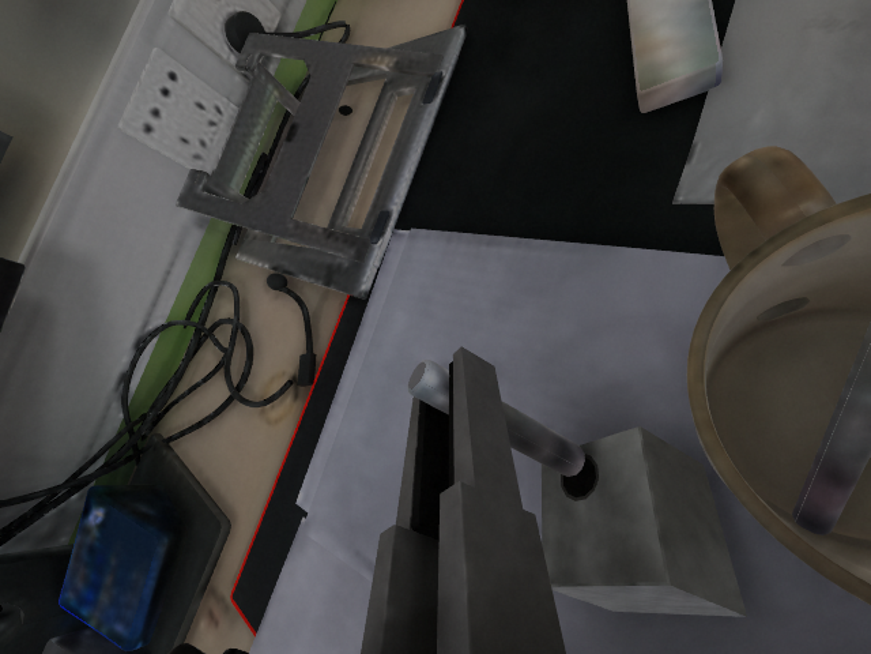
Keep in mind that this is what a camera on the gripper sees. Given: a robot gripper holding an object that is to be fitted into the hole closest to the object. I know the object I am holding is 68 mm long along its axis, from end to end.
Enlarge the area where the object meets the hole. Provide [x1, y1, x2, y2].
[450, 370, 630, 550]
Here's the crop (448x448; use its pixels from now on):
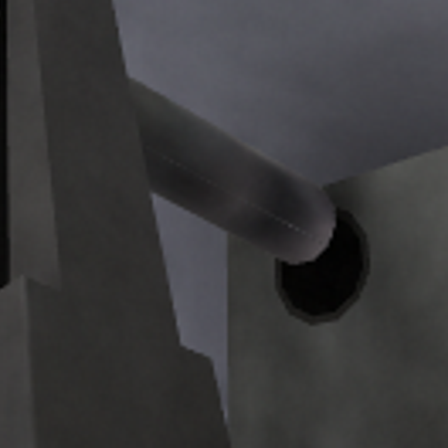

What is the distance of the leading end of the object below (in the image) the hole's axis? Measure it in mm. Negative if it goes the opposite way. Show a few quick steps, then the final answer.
Leading end at (305, 225), hole at (320, 263)
Gap along the axis ≈ 5.3 mm
Pushed straight in, it lands at (330, 238)
Its miss has a component of 26.8 px toward the top of the picture
Scale that way ≈ 7.08 px/mm
Offset = 26.8 / 7.08 = 3.8 mm
Answer: -3.8

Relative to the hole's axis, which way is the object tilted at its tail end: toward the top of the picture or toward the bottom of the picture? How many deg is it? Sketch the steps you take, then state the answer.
Leading end at (305, 225)
30 mm back along its center line: (149, 140)
If it were straight, that would be at (146, 144)
The difference has a component of 4.9 px toward the top of the picture
At about 7.68 px/mm, that's 4.9 / 7.68 = 0.6 mm
Its tail end leans asin(0.6 / 30) = 1° that way, so its leading end points toward the bottom of the picture
Answer: up, 1 degree
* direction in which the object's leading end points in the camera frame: [0.80, 0.49, 0.34]
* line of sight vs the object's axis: 45 degrees
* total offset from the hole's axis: 3.8 mm
